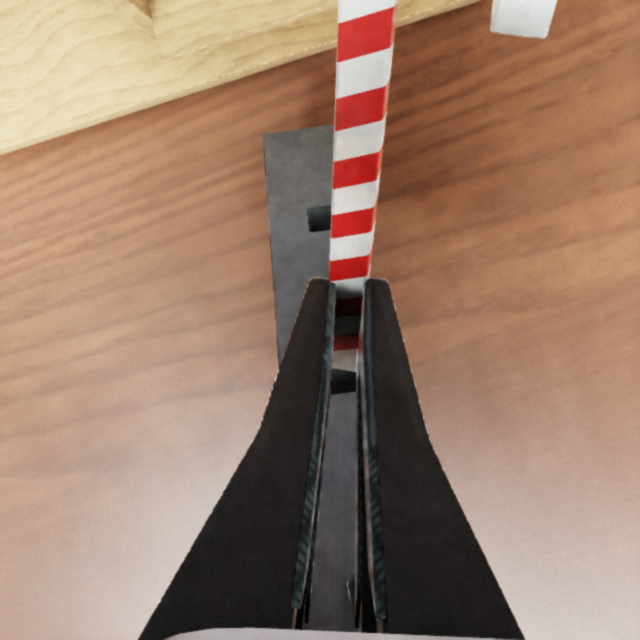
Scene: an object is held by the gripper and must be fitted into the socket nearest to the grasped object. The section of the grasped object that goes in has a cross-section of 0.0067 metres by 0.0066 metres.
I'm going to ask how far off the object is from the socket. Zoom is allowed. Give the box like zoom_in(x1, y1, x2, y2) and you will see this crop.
zoom_in(200, 250, 480, 530)
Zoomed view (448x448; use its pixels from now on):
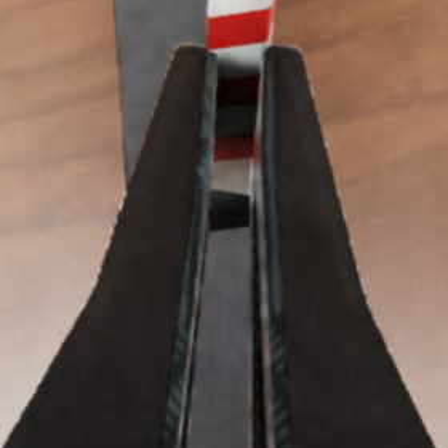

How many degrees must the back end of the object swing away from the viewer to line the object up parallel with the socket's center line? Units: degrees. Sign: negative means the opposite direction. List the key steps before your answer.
Leading end at (230, 172)
30 mm back along its center line: (241, 21)
If it were straight, that would be at (213, 27)
The difference has a component of 2.9 px away from the viewer
At about 7.2 px/mm, that's 2.9 / 7.2 = 0.4 mm
Its back end leans asin(0.4 / 30) = 1° that way, so its leading end points toward the viewer
=> -1

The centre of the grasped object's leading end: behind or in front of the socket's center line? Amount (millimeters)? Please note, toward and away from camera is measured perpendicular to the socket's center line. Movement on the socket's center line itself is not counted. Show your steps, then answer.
Leading end at (230, 172), socket at (230, 201)
Gap along the axis ≈ 23.9 mm
Pushed straight in, it lands at (240, 258)
Its miss has a component of 57.9 px toward the viewer
Scale that way ≈ 5.96 px/mm
Offset = 57.9 / 5.96 = 9.7 mm
=> 9.7 mm in front

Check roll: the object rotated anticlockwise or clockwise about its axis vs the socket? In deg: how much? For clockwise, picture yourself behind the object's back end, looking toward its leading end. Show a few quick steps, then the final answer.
Across its leading end, its midline runs from (205, 168) to (256, 176)
Matched to the socket, that would run from (205, 174) to (256, 170)
So it's rolled about 16° clockwise
=> 16° clockwise

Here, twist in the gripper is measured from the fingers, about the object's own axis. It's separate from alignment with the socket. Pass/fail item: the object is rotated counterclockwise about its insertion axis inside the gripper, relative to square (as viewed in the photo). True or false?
False

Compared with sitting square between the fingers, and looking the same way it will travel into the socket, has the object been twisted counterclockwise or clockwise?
clockwise

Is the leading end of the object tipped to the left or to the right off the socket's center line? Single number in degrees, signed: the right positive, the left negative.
-6

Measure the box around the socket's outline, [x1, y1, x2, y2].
[197, 171, 265, 232]
